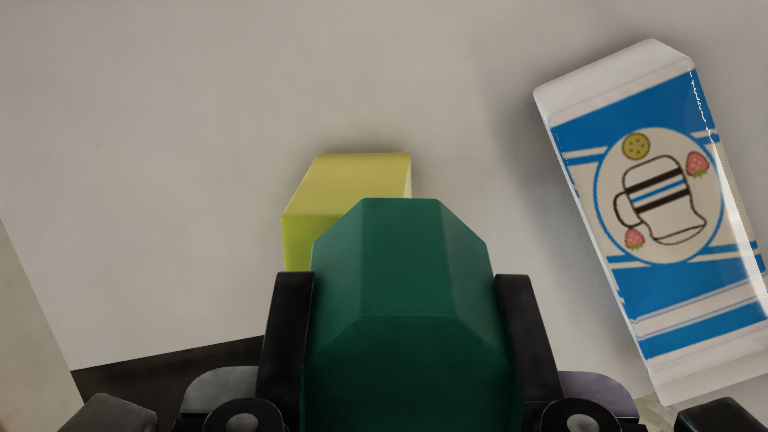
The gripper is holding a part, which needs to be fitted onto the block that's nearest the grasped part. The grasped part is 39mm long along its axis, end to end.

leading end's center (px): [399, 272]
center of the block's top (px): [342, 270]
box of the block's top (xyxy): [278, 214, 404, 323]
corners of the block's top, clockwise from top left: [278, 215], [400, 214], [404, 323], [287, 323]
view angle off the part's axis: 35°
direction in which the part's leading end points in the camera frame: [-0.02, -0.51, 0.86]
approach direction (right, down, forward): [0.07, -0.33, 0.94]
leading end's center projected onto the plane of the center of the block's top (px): [404, 235]
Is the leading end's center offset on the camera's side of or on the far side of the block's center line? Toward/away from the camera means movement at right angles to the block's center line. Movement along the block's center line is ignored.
camera's side
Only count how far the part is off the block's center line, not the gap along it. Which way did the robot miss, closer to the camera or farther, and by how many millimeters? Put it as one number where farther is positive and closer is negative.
-13 mm
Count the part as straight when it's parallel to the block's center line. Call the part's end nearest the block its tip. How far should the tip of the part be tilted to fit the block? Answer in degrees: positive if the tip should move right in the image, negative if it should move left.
+7°
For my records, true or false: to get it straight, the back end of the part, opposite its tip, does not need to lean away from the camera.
True
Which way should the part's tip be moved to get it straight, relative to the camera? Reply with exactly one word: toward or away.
away
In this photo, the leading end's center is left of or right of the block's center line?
right
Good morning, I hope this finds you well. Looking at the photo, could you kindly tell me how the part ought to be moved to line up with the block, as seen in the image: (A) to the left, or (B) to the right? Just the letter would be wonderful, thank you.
A
